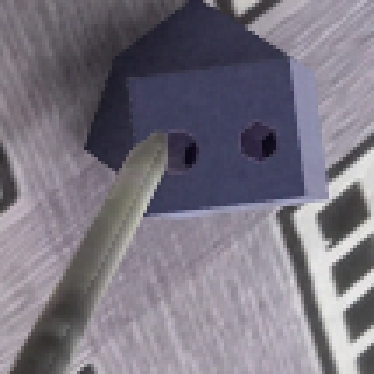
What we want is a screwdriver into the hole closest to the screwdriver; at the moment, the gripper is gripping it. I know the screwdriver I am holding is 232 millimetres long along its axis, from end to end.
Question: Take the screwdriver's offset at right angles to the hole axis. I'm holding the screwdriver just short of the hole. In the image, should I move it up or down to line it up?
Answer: down

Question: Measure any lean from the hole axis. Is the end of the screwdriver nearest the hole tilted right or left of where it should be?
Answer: left

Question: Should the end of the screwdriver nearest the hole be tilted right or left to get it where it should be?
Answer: right

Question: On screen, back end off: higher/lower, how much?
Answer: Lower, 17°

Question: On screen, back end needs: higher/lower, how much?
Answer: Higher, 17°

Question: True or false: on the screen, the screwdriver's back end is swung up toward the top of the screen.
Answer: False

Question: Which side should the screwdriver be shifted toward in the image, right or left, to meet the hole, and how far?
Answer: Left, 2.1 mm

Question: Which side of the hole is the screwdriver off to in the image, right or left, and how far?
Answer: Right, 2.1 mm

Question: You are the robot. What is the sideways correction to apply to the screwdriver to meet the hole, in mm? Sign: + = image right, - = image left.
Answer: -2.1 mm
